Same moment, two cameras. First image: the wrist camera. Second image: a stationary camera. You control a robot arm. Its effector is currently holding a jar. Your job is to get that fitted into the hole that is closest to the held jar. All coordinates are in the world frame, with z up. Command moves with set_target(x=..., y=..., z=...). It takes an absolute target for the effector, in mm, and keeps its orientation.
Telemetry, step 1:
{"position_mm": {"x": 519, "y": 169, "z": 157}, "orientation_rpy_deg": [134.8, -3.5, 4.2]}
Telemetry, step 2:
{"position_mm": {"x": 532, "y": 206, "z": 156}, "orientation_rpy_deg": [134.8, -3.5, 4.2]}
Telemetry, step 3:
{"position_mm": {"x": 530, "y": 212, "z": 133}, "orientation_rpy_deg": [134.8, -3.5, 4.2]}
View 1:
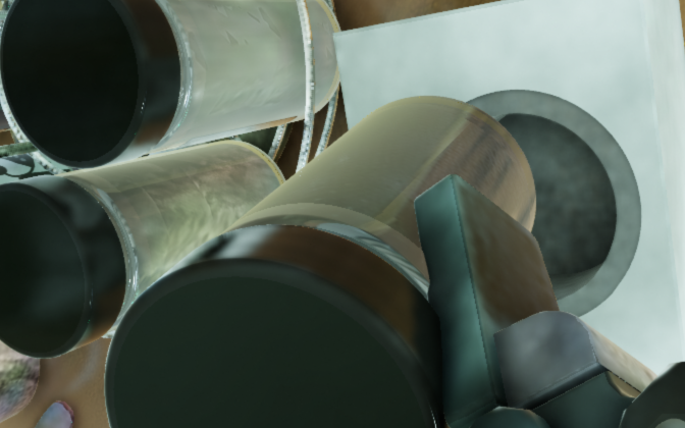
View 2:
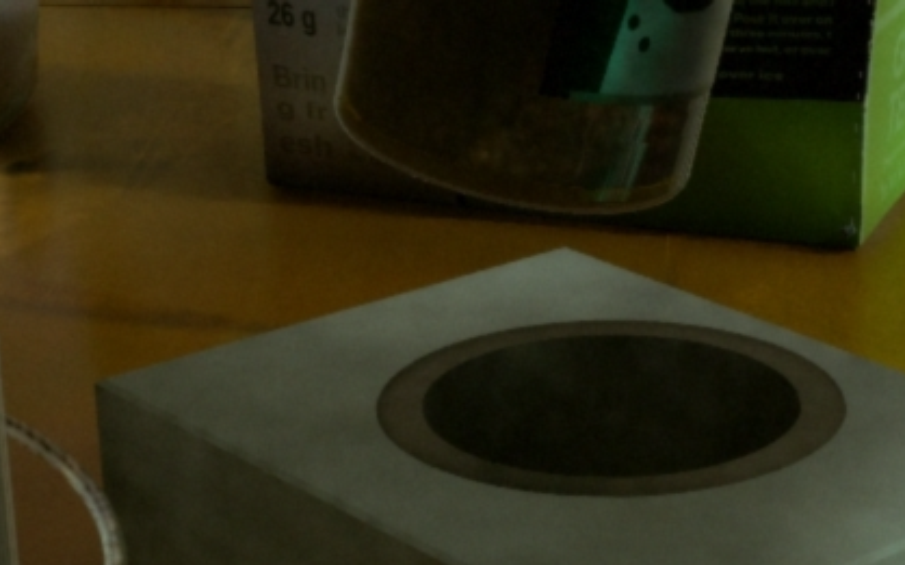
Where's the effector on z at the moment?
133 mm

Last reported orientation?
[134.8, -3.5, 4.2]

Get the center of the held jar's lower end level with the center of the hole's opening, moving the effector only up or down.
set_target(x=530, y=212, z=101)

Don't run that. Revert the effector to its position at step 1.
set_target(x=519, y=169, z=157)
